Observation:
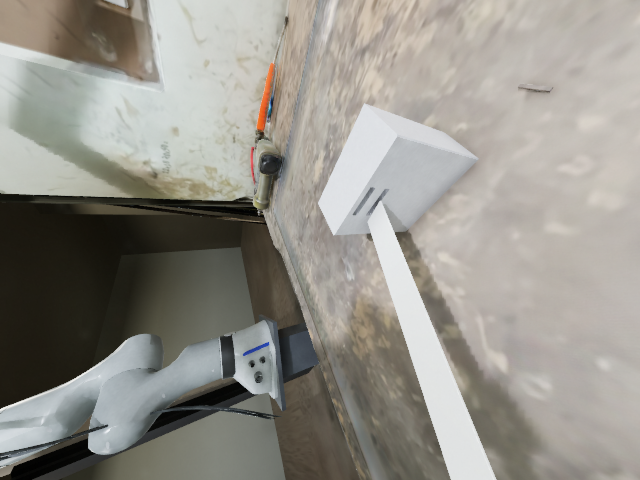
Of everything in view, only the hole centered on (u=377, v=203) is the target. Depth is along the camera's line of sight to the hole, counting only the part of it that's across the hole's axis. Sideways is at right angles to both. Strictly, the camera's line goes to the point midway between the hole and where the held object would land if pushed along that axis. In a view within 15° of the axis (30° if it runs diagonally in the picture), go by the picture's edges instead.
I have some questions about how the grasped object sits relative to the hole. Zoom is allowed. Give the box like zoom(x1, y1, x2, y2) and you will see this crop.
zoom(300, 170, 470, 340)
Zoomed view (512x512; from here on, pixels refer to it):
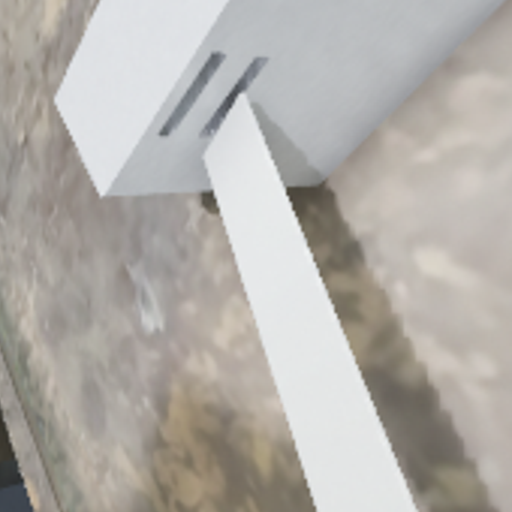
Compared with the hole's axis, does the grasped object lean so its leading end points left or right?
Right
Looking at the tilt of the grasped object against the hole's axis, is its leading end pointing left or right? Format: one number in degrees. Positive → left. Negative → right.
-10
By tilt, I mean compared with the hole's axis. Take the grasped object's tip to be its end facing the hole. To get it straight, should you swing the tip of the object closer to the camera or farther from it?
closer
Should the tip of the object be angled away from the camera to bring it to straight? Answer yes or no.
no
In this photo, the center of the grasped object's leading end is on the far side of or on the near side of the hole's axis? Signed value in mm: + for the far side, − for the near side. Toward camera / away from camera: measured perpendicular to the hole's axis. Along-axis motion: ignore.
3.9
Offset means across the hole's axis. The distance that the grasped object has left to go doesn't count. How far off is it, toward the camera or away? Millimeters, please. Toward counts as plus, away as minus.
-3.9 mm
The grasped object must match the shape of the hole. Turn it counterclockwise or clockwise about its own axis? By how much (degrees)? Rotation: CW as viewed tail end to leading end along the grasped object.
Clockwise, 8 degrees
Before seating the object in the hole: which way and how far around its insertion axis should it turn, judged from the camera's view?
clockwise 8°
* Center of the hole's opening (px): (231, 99)
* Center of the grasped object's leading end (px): (222, 126)
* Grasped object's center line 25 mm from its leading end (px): (253, 209)
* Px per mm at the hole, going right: 4.6
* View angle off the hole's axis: 58 degrees
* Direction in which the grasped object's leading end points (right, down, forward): [-0.09, -0.78, 0.62]
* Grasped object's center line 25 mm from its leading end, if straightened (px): (279, 210)
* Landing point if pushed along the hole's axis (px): (218, 119)
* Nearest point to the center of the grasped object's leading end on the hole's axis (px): (236, 106)
